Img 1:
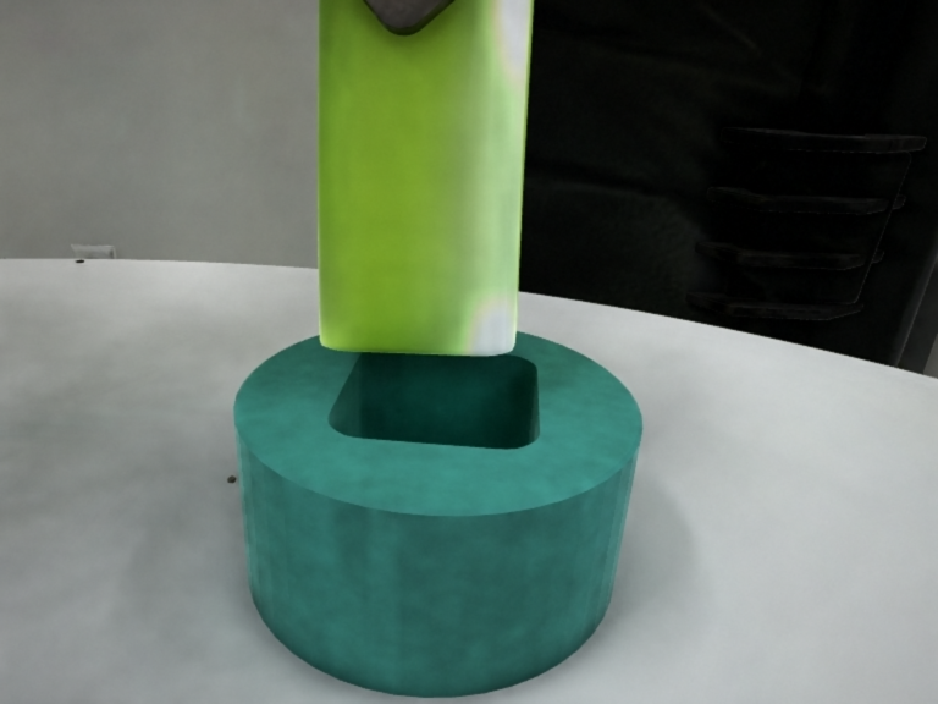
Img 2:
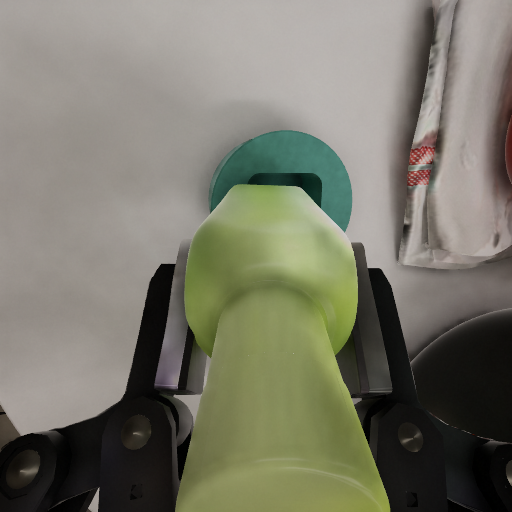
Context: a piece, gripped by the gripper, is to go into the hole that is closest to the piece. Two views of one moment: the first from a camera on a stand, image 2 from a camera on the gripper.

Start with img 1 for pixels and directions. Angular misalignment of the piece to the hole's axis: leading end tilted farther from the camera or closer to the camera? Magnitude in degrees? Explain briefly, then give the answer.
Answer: If it were straight, the piece would be seen about 68° from end-on
It's seen about 80° from end-on
Its back end leans 80 - 68 = 12° farther from the camera, so its leading end points closer to the camera
Answer: closer, 12°

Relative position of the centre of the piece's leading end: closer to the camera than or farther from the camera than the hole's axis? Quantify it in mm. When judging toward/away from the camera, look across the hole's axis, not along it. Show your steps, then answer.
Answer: Img 1: leading end at (426, 335), hole at (441, 390)
Img 2: leading end at (266, 222), hole at (285, 210)
Let g be the gap along the axis, d the offset away from img 1's camera, and s the offset to the right in img 1
s ≈ -3.5 mm
In img 1 it looks 11.1 mm out along the axis: 0.89 g + 0.45 d + 0.01 s = 11.1
In img 2 it looks -5.1 mm out along the axis: 0.33 g - 0.77 d - 0.54 s = -5.1
Solving: g = 6.5 mm, d = 11.9 mm
Answer: farther, 11.9 mm

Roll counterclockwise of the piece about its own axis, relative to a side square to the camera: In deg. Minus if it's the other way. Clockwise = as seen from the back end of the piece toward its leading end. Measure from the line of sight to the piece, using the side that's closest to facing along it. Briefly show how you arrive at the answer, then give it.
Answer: Across its leading end, its midline runs from (339, 332) to (516, 339)
Square to the camera, that would run from (336, 334) to (515, 336)
So it's rolled about 8° clockwise
Answer: -8
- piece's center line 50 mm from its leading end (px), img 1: (429, 79)
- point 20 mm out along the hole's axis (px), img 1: (446, 292)
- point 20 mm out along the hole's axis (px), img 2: (297, 217)
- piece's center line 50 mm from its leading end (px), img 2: (269, 261)
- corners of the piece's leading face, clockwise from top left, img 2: (226, 183), (309, 185), (302, 257), (227, 255)
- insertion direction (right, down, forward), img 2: [-0.19, -0.32, 0.93]
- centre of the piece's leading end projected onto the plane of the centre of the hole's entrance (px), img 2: (263, 219)
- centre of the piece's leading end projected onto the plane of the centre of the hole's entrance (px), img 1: (425, 364)

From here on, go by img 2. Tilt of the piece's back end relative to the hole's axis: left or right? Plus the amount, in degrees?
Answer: left, 12°

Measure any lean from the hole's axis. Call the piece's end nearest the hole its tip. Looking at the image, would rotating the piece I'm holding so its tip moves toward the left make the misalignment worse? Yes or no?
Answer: No
